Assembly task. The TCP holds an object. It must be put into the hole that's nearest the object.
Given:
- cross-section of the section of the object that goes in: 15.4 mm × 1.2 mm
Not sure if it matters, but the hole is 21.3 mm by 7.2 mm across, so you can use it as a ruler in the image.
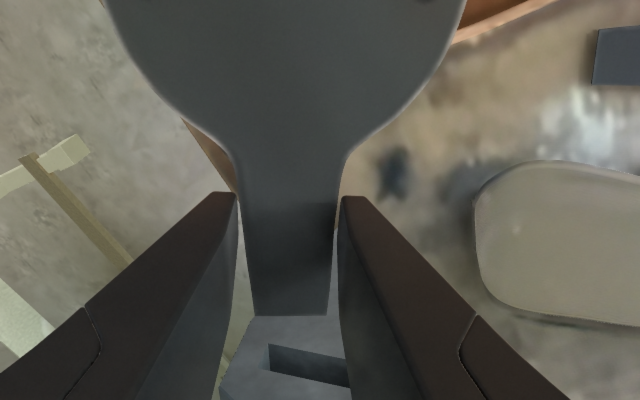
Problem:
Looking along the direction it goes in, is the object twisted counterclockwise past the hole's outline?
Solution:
Yes.
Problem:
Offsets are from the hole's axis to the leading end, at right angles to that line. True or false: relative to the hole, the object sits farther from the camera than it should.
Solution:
False
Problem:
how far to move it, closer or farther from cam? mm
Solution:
farther, 1.8 mm
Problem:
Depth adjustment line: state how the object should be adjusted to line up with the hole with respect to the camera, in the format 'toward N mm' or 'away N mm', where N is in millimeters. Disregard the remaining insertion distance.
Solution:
away 1.8 mm
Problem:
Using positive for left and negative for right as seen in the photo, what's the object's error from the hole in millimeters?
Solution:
+3.3 mm
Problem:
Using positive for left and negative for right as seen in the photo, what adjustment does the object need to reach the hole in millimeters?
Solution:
-3.3 mm
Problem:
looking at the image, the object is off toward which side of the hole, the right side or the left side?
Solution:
the left side
